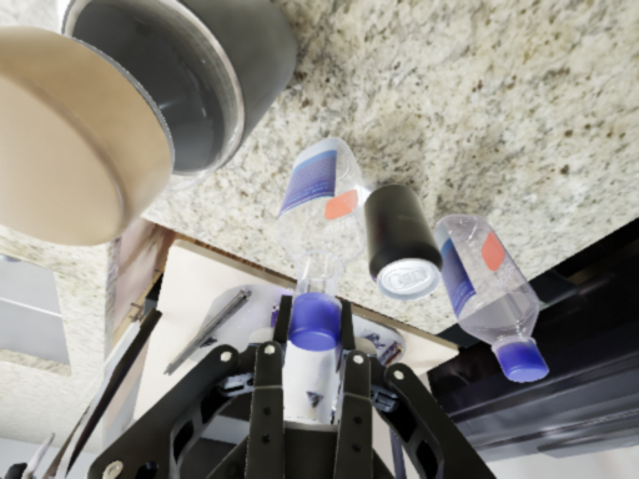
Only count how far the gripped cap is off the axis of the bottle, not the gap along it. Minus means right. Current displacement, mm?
-1.3 mm

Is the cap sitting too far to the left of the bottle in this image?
No

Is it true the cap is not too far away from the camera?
No

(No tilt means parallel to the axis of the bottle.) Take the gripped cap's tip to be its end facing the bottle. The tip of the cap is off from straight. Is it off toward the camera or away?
toward

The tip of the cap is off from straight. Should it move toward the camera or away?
away
